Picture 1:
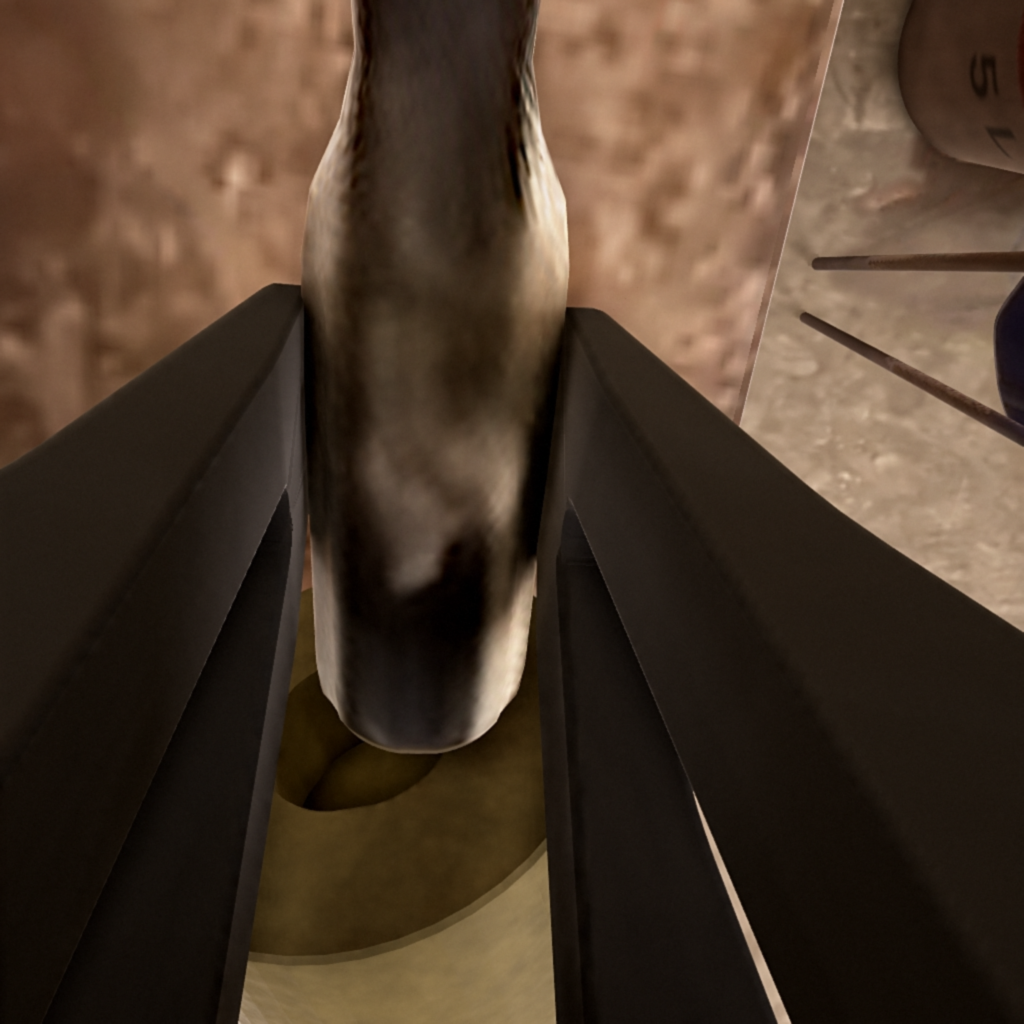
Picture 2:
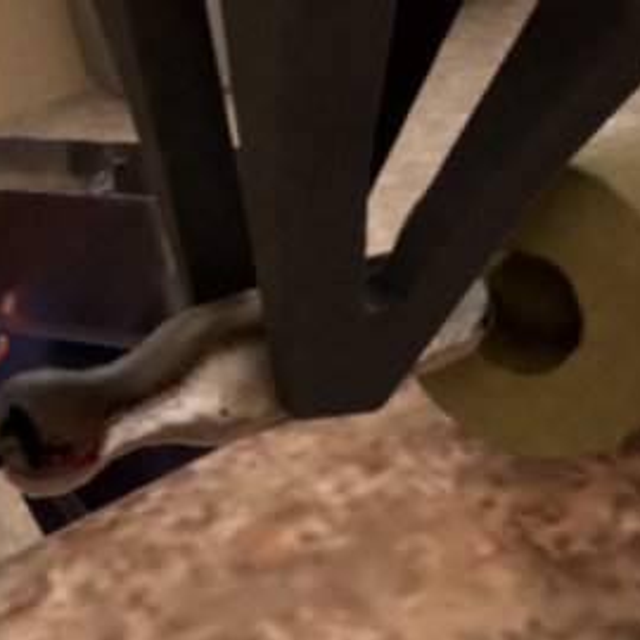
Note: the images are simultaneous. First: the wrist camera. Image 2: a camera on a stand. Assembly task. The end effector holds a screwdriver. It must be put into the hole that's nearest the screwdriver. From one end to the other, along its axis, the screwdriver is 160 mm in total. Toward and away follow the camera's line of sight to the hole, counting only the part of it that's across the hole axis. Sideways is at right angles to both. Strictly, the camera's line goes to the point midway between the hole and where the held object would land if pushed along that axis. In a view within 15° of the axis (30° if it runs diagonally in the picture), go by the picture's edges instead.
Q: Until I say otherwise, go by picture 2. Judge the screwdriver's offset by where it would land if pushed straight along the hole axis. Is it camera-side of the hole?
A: No.

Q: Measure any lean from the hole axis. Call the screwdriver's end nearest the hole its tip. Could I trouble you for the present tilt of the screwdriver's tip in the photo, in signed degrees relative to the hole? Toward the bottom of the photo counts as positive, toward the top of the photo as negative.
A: +8°

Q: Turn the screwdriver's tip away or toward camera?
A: away

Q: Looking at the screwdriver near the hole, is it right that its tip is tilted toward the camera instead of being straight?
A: Yes

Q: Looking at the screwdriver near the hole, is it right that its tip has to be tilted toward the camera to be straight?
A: No

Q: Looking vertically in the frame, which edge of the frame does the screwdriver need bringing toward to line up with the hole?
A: The bottom edge

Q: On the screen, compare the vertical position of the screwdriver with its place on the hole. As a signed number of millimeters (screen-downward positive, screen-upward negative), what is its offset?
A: -7 mm

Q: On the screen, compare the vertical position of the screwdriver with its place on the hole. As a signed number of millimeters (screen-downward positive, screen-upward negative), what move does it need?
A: +7 mm
